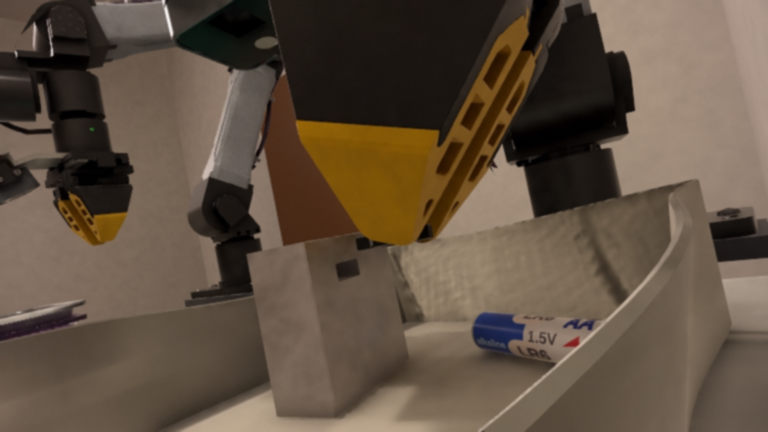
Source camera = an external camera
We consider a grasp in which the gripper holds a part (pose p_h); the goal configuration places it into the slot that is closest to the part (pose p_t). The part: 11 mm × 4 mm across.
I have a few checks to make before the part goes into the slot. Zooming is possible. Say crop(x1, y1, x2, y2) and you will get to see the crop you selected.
crop(290, 160, 450, 320)
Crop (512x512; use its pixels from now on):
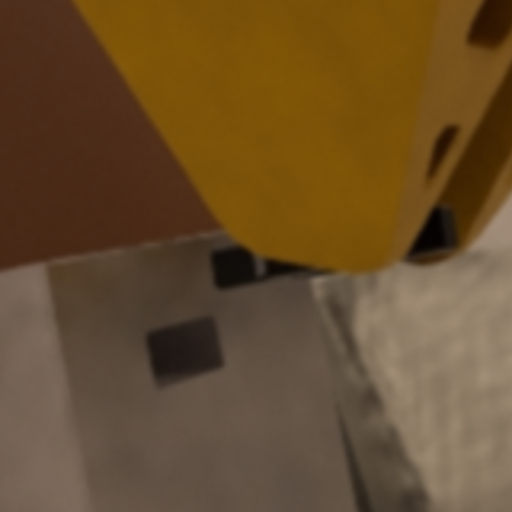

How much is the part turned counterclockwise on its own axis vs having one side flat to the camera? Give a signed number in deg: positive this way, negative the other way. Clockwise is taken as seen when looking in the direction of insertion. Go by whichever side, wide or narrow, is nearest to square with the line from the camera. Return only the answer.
-5

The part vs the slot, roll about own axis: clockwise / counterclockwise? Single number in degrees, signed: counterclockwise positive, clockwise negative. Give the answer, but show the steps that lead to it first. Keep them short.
Across its leading end, its midline runs from (218, 249) to (223, 290)
Matched to the slot, that would run from (216, 249) to (224, 290)
So it's rolled about 6° clockwise
Answer: -6
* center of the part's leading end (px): (220, 269)
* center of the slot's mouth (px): (186, 350)
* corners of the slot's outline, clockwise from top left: (144, 333), (214, 314), (224, 367), (155, 390)
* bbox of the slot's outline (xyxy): [144, 314, 224, 390]
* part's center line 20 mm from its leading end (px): (408, 234)
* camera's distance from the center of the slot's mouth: 14.0 cm
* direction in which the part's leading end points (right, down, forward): [-0.87, 0.19, 0.46]

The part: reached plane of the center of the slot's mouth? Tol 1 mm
no
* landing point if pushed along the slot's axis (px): (177, 278)
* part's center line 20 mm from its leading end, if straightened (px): (407, 233)
